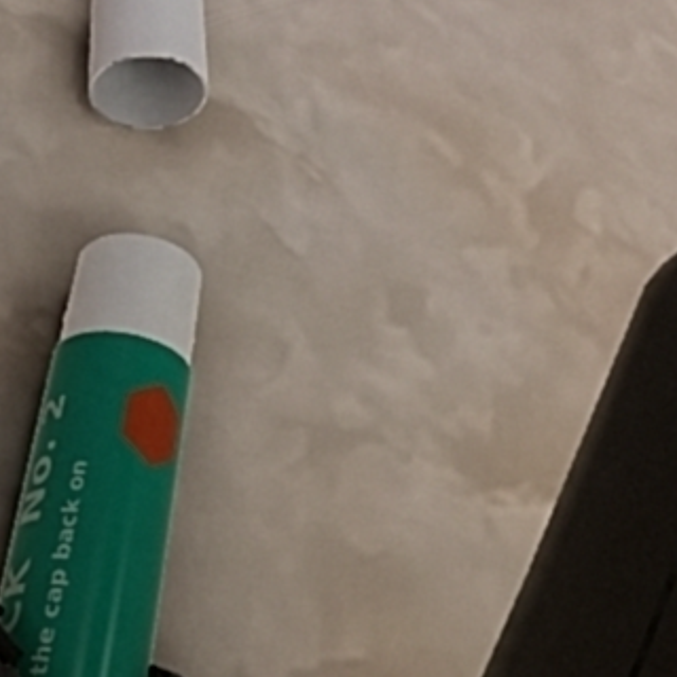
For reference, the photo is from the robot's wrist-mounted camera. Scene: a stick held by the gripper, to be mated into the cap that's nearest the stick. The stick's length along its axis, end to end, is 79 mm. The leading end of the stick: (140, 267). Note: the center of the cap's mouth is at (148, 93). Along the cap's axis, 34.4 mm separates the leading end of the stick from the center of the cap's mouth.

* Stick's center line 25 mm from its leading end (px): (111, 427)
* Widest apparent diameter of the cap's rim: 113 px
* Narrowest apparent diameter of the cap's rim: 71 px
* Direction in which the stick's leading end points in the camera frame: [0.11, -0.77, 0.63]
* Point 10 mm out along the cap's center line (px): (149, 142)
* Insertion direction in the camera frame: [-0.04, -0.80, 0.60]
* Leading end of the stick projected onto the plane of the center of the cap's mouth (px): (139, 83)
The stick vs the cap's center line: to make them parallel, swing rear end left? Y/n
No
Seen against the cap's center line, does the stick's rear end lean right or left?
Left
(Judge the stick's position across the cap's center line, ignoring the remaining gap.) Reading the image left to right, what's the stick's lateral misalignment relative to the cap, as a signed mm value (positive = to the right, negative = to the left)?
-1.5 mm
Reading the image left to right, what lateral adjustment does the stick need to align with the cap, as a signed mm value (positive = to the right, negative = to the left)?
+1.5 mm
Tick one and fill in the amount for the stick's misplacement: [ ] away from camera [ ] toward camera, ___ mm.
Toward camera, 2.5 mm
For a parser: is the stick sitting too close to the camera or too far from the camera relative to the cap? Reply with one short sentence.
It is too close to the camera.
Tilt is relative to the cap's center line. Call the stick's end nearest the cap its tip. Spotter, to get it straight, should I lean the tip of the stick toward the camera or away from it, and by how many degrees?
Toward the camera, 2°
